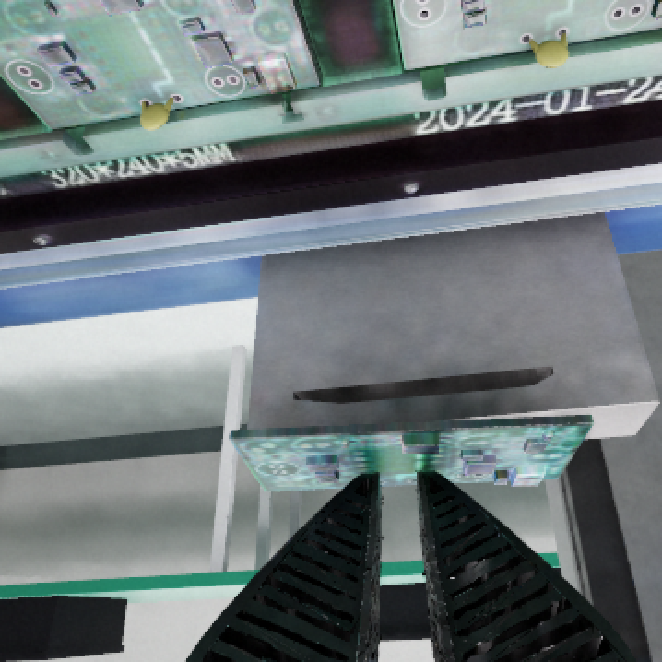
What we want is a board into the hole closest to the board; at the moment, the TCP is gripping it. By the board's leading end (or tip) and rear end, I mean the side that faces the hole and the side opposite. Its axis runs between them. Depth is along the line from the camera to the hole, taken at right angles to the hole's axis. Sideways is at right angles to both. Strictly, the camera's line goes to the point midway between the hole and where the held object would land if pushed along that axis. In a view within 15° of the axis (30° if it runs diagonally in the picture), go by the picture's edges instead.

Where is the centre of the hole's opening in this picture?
(420, 388)

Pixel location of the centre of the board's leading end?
(411, 485)

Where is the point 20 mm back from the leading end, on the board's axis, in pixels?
(410, 454)

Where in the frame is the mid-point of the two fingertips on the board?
(398, 481)

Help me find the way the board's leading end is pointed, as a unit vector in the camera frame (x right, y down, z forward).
[0.04, 0.59, 0.81]

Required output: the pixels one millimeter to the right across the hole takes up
3.9

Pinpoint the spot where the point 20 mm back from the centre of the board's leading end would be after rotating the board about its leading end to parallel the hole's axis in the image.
(398, 465)

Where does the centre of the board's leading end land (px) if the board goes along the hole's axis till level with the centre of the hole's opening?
(414, 491)

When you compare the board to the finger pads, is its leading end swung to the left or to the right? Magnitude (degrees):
0°

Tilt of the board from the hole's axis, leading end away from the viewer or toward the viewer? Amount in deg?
3° toward

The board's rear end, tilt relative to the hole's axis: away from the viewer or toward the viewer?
away

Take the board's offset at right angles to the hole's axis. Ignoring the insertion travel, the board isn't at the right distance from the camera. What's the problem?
It's too close to the camera.

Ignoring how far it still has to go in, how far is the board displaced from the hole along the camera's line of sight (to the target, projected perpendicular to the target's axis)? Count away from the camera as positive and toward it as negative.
-22.7 mm

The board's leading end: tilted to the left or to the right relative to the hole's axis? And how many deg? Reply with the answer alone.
9° left
